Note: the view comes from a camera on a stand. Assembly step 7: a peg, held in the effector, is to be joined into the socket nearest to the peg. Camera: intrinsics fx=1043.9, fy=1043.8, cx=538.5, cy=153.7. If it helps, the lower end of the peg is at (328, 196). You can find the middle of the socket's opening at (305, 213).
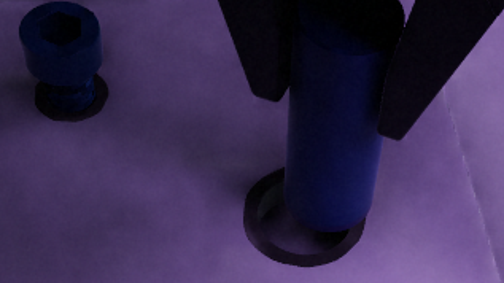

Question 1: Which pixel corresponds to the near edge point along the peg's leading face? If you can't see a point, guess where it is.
(323, 233)
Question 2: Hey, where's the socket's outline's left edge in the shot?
(257, 207)
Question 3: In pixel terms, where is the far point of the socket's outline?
(311, 175)
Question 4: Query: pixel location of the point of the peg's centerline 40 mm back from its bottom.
(344, 53)
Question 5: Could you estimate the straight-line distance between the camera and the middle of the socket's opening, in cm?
19.6 cm
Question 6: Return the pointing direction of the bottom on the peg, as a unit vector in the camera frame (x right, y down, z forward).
[-0.22, 0.58, 0.79]
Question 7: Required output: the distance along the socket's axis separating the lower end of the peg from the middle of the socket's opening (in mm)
2 mm
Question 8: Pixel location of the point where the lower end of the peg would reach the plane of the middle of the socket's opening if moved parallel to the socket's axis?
(327, 203)
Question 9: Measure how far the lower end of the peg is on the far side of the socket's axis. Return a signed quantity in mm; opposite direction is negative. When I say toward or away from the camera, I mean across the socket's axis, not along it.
3
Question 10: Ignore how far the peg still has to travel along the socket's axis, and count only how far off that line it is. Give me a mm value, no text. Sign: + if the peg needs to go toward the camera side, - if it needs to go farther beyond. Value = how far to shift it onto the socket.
3
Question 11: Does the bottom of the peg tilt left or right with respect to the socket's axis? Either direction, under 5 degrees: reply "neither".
neither
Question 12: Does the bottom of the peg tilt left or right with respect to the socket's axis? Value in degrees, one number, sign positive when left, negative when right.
-1
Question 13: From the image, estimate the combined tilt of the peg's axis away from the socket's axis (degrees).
1 degree
